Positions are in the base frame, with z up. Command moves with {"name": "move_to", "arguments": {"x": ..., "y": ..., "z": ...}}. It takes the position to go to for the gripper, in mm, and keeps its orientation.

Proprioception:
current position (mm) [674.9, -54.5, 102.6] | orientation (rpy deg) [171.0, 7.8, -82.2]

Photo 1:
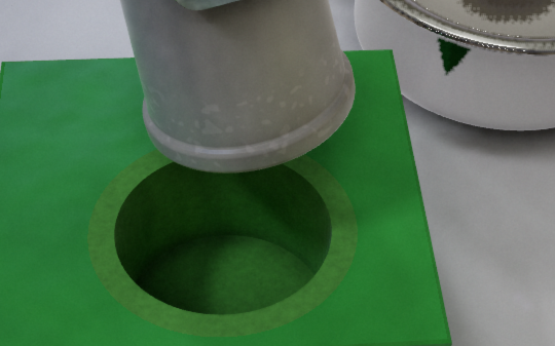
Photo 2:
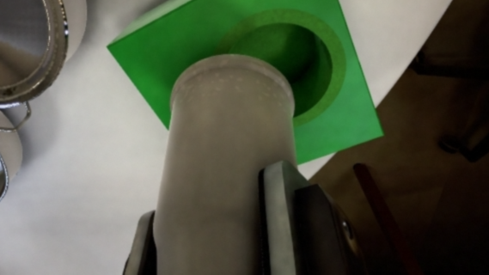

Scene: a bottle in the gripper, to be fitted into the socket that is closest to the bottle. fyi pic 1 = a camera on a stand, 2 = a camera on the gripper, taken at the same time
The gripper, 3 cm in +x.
{"name": "move_to", "arguments": {"x": 704.9, "y": -54.5, "z": 102.6}}
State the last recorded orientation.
[171.0, 7.8, -82.2]
